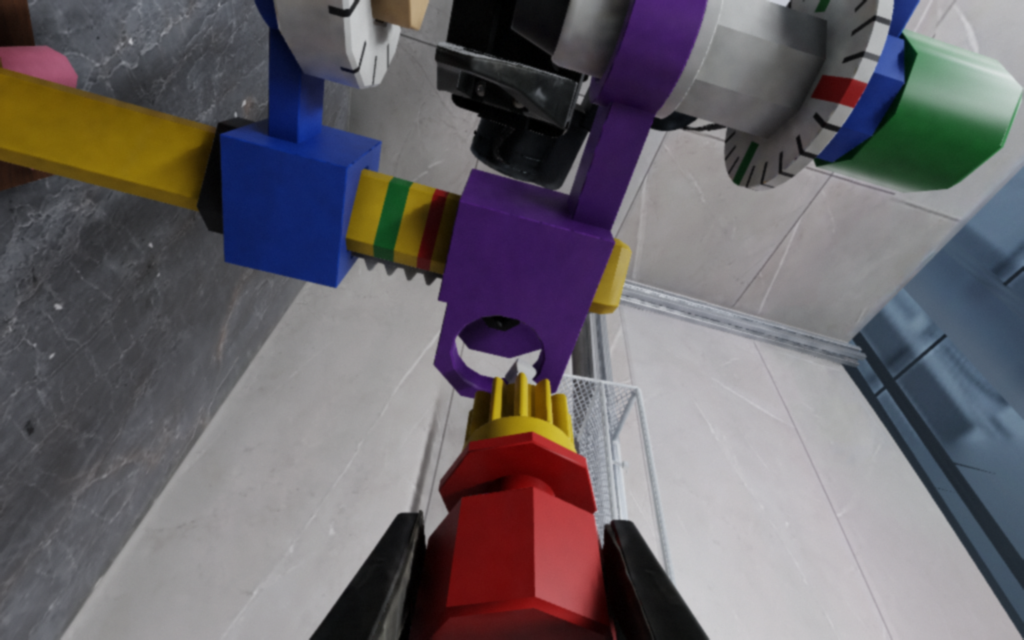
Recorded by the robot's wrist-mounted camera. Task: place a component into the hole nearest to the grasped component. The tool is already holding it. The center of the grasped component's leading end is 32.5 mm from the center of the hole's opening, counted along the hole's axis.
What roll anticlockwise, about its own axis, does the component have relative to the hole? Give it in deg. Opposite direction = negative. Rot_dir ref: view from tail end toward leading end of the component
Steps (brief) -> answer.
Across its leading end, its midline runs from (513, 361) to (528, 369)
Matched to the hole, that would run from (514, 360) to (526, 371)
So it's rolled about 15° anticlockwise
=> 15
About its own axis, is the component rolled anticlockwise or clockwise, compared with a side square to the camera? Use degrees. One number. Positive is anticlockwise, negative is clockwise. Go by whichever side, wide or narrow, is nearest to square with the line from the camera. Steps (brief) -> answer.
Across its leading end, its midline runs from (513, 361) to (528, 369)
Square to the camera, that would run from (511, 365) to (529, 366)
So it's rolled about 31° clockwise
=> -31
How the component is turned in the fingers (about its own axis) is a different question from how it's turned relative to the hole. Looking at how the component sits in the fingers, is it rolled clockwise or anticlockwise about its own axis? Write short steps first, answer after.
Across its leading end, its midline runs from (513, 361) to (528, 369)
Square in the fingers, that would run from (511, 365) to (529, 366)
So it's rolled about 31° clockwise
=> clockwise
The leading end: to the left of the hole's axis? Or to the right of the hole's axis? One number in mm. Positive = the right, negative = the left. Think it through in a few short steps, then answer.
Leading end at (520, 365), hole at (501, 312)
Gap along the axis ≈ 32.5 mm
Pushed straight in, it lands at (521, 313)
Its miss has a component of 20.1 px to the right
Scale that way ≈ 2.75 px/mm
Offset = 20.1 / 2.75 = 7.3 mm
=> 7.3
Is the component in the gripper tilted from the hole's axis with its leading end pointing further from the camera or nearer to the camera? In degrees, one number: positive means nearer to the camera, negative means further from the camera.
-1
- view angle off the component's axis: 34 degrees
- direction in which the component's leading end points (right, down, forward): [0.03, -0.48, 0.87]
